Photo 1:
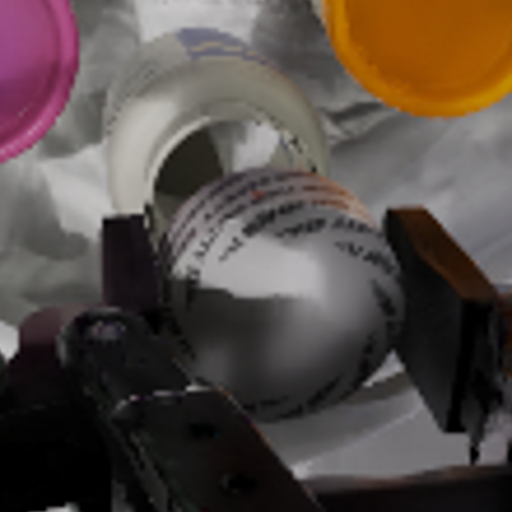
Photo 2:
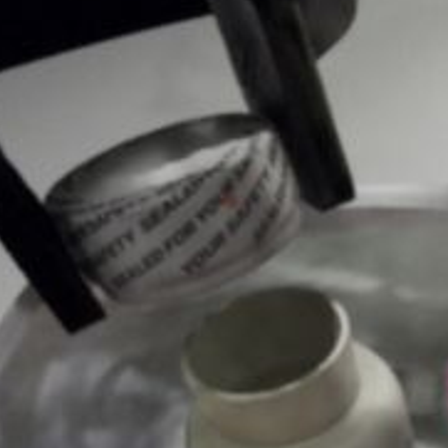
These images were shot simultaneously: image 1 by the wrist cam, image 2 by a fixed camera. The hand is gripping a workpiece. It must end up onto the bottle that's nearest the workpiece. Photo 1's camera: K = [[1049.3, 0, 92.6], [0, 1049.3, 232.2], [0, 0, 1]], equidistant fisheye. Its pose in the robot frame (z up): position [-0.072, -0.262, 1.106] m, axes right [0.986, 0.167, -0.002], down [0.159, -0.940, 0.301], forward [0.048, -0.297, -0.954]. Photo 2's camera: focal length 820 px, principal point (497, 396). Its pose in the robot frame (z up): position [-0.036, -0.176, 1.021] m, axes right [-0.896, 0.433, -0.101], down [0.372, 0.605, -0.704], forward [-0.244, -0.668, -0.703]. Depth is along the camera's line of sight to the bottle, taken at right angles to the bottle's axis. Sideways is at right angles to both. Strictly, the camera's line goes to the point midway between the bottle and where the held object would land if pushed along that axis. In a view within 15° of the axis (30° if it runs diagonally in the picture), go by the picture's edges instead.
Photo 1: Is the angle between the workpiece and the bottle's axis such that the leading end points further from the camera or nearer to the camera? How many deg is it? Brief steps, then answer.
If it were straight, the workpiece would be seen about 21° from end-on
It's seen about 31° from end-on
Its tail end leans 31 - 21 = 10° further from the camera, so its leading end points nearer to the camera
=> Nearer, 10°

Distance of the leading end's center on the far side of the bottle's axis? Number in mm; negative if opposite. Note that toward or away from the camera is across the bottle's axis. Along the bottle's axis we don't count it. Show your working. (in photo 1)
Photo 1: leading end at (264, 266), bottle at (233, 200)
Photo 2: leading end at (203, 248), bottle at (264, 338)
Let g be the gap along the axis, d the offset away from photo 1's camera, and s the offset to the right in photo 1
s ≈ 0.1 mm
In photo 1 it looks 12.2 mm out along the axis: 0.3 g + 0.95 d = 12.2
In photo 2 it looks 18.7 mm out along the axis: 0.8 g + 0.48 d - 0.36 s = 18.7
Solving: g = 19.4 mm, d = 6.7 mm
=> +6.7
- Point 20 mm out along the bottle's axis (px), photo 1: (248, 233)
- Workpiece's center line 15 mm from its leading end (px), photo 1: (280, 313)
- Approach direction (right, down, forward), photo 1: [0.00, -0.30, 0.95]
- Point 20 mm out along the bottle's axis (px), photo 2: (230, 253)
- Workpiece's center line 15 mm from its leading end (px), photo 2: (165, 171)
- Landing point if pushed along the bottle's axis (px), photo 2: (238, 330)
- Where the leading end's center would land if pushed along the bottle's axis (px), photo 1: (248, 231)

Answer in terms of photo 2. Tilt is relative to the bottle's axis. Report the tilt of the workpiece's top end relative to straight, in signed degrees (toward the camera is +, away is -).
-9°

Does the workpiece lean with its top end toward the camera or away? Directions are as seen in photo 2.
away
